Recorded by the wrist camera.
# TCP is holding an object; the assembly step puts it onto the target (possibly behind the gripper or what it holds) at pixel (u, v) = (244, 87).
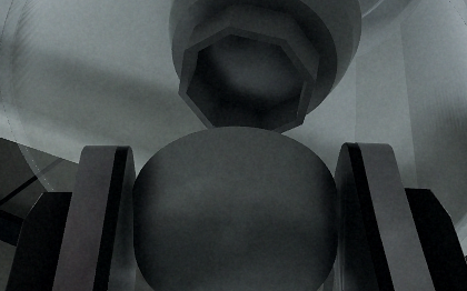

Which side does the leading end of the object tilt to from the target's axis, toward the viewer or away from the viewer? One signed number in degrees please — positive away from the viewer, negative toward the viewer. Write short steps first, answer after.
Leading end at (233, 206)
10 mm back along its center line: (235, 257)
If it were straight, that would be at (221, 256)
The difference has a component of 2.2 px toward the viewer
At about 4.56 px/mm, that's 2.2 / 4.56 = 0.5 mm
Its back end leans asin(0.5 / 10) = 3° that way, so its leading end points away from the viewer
Final answer: 3
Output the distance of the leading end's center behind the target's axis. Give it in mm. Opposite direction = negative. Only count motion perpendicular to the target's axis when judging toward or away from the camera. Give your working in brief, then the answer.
Leading end at (233, 206), target at (244, 87)
Gap along the axis ≈ 25.9 mm
Pushed straight on, it lands at (259, 105)
Its miss has a component of 13.2 px away from the viewer
Scale that way ≈ 4.48 px/mm
Offset = 13.2 / 4.48 = 2.9 mm
Final answer: 2.9
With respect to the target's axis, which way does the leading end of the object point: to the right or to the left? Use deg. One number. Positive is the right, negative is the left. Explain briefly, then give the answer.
Leading end at (233, 206)
10 mm back along its center line: (235, 257)
If it were straight, that would be at (221, 256)
The difference has a component of 13.8 px to the right
At about 7.13 px/mm, that's 13.8 / 7.13 = 1.9 mm
Its back end leans asin(1.9 / 10) = 11° that way, so its leading end points to the left
Final answer: -11
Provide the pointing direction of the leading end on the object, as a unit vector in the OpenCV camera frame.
[0.02, -0.64, 0.77]
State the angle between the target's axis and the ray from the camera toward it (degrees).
37
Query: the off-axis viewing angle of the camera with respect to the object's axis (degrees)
45
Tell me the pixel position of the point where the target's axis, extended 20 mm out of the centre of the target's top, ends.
(223, 161)
